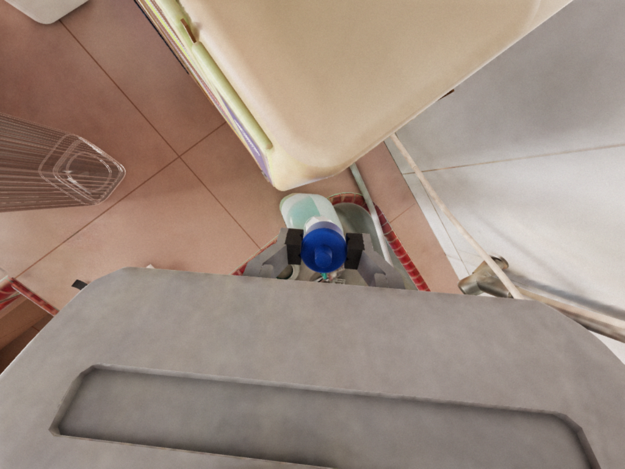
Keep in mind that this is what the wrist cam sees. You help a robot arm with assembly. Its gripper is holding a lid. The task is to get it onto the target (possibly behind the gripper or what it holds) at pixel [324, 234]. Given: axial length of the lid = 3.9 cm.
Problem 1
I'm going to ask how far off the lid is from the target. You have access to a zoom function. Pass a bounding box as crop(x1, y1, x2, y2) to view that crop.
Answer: crop(270, 180, 370, 280)
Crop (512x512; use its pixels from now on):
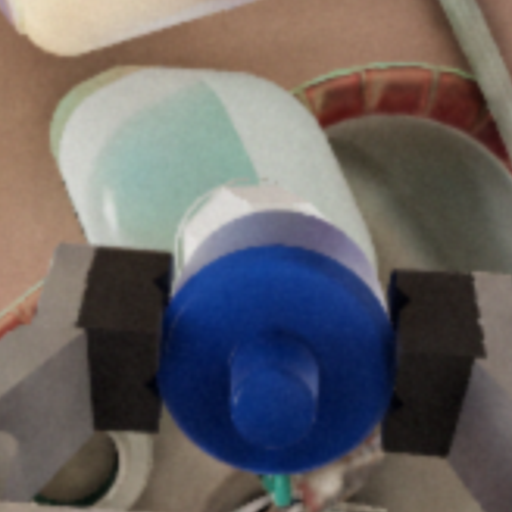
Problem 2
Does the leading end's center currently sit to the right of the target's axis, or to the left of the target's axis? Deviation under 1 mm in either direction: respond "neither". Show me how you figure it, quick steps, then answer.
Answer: Leading end at (278, 309), target at (280, 277)
Gap along the axis ≈ 7.0 mm
Pushed straight on, it lands at (266, 298)
Its miss has a component of 13.7 px to the left
Scale that way ≈ 6.63 px/mm
Offset = 13.7 / 6.63 = 2.1 mm
Answer: Left
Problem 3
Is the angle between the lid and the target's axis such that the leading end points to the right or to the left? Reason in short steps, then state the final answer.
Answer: Leading end at (278, 309)
30 mm back along its center line: (274, 384)
If it were straight, that would be at (343, 371)
The difference has a component of 66.3 px to the left
At about 8.6 px/mm, that's 66.3 / 8.6 = 7.7 mm
Its back end leans asin(7.7 / 30) = 15° that way, so its leading end points to the right
Answer: Right
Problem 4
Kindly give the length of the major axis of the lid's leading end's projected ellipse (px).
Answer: 207 px
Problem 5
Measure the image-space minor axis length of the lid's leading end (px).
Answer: 197 px
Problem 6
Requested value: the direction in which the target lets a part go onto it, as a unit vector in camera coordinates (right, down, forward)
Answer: [-0.19, -0.20, 0.96]
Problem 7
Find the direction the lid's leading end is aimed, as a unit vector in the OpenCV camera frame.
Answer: [0.07, -0.25, 0.97]
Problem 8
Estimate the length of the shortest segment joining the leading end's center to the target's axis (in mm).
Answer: 3.7 mm
